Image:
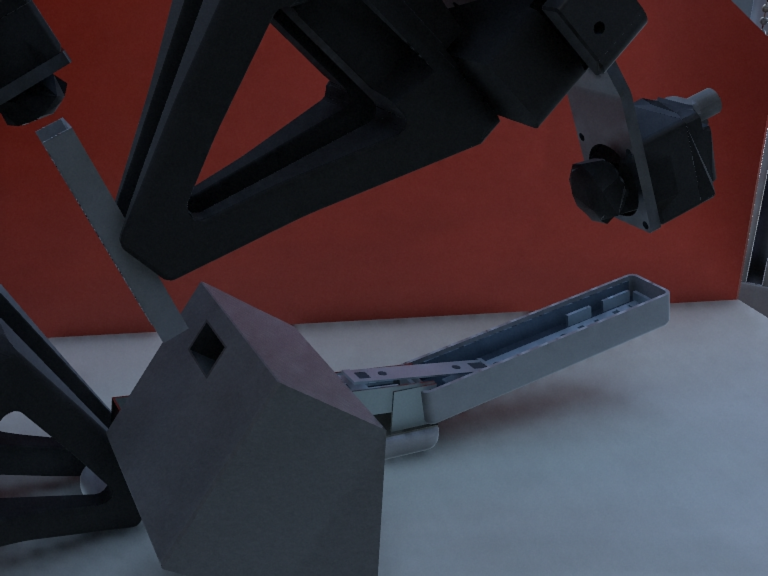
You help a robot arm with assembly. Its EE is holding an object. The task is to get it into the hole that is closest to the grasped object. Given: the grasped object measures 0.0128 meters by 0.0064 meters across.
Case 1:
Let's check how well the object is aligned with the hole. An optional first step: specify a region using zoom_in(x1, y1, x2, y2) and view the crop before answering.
zoom_in(0, 90, 400, 490)
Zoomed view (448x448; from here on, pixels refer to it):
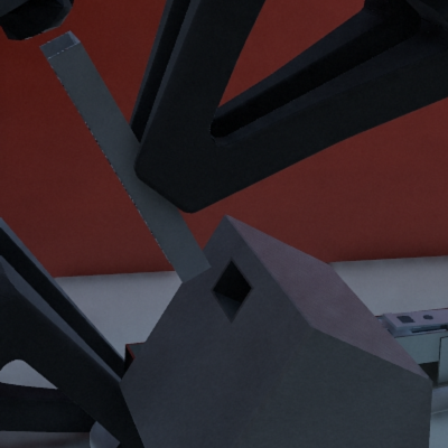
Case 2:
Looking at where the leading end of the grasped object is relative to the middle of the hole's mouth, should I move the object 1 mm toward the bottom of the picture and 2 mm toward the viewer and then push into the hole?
Not yet. That move goes the wrong way. Swing the object's rear end 31 deg toward the bottom of the picture and 4 deg away from the viewer, pivoting on its leading end. Roll it 2 deg clockwise, as seen from its rear end. Shift the object 1 mm toward the bottom of the picture and 2 mm away from the viewer. Then push it straight in.
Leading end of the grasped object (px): [189, 264]
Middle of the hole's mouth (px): [231, 289]
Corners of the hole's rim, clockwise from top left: [231, 260], [251, 288], [231, 319], [212, 290]
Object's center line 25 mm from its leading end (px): [129, 162]
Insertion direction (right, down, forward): [0.72, 0.40, 0.57]
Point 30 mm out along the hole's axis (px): [106, 233]
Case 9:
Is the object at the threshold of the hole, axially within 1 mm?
No
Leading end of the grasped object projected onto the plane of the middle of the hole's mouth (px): [238, 286]
